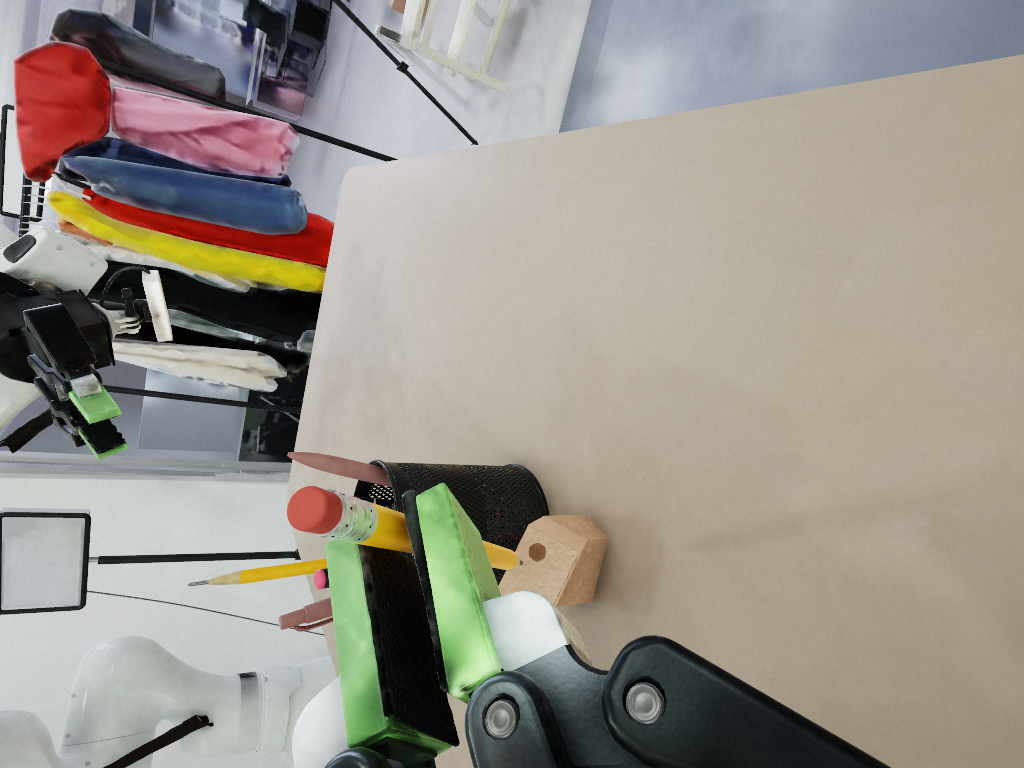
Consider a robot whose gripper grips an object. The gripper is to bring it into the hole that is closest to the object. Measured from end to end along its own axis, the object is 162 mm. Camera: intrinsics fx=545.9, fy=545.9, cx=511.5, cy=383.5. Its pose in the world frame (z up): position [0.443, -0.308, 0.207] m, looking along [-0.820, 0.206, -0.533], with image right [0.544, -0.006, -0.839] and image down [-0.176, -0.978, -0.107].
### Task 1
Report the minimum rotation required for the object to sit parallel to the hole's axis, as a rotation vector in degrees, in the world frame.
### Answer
[9, -1, -9]

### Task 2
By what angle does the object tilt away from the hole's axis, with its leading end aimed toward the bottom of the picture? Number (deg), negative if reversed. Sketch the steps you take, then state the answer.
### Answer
Leading end at [521, 563]
50 mm back along its center line: [492, 555]
If it were straight, that would be at [490, 589]
The difference has a component of 33.7 px toward the top of the picture
At about 3.13 px/mm, that's 33.7 / 3.13 = 10.8 mm
Its back end leans asin(10.8 / 50) = 12° that way, so its leading end points toward the bottom of the picture
So: +12

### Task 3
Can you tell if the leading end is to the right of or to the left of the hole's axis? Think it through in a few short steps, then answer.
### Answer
Leading end at [521, 563], hole at [537, 552]
Gap along the axis ≈ 18.4 mm
Pushed straight in, it lands at [529, 555]
Its miss has a component of 7.3 px left
Scale that way ≈ 2.19 px/mm
Offset = 7.3 / 2.19 = 3.3 mm
So: Left

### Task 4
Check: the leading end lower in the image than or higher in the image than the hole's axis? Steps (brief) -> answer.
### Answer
Leading end at [521, 563], hole at [537, 552]
Gap along the axis ≈ 18.4 mm
Pushed straight in, it lands at [529, 555]
Its miss has a component of 3.9 px toward the bottom of the picture
Scale that way ≈ 2.3 px/mm
Offset = 3.9 / 2.3 = 1.7 mm
So: Lower

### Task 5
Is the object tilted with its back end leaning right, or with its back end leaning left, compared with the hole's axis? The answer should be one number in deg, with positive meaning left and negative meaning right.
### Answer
0

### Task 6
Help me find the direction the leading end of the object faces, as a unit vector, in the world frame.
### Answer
[-0.70, -0.16, -0.70]

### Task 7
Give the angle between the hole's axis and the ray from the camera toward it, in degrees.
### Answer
14 degrees

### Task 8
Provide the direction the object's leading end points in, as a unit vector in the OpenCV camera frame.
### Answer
[0.21, 0.35, 0.91]
